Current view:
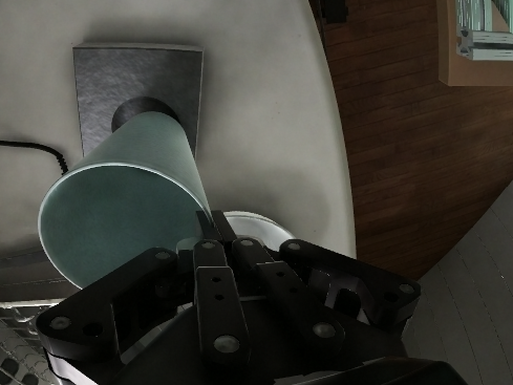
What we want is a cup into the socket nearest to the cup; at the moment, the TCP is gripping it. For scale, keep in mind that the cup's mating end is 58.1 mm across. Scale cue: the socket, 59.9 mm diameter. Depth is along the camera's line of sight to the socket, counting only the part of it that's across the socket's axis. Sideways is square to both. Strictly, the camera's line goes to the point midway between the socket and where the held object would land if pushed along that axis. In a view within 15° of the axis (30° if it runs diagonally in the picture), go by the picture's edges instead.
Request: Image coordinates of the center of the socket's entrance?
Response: [145, 130]

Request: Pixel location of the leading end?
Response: [153, 143]

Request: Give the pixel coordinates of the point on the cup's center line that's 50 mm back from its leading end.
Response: [145, 170]

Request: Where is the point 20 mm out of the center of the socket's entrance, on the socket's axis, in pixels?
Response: [140, 141]

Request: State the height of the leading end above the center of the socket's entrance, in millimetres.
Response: 5.0 mm

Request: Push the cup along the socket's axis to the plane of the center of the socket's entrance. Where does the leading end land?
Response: [154, 140]

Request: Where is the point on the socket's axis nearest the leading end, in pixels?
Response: [144, 133]

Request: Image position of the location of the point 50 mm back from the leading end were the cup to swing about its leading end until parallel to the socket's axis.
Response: [138, 176]

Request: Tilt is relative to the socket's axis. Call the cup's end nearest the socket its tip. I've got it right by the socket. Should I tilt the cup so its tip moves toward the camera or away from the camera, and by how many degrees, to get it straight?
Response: Tip toward the camera, 7°

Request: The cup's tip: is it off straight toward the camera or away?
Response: Away, by 7°.

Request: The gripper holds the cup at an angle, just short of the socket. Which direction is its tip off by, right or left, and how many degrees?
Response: Left, 3 degrees

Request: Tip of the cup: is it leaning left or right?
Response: Left.

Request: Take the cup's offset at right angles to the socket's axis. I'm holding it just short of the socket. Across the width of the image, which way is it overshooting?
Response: To the right.

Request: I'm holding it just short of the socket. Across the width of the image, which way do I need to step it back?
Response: To the left.

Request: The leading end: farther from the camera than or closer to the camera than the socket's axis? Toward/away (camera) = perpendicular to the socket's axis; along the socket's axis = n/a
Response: Farther

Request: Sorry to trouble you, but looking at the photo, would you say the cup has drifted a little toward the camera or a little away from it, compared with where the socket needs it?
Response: away
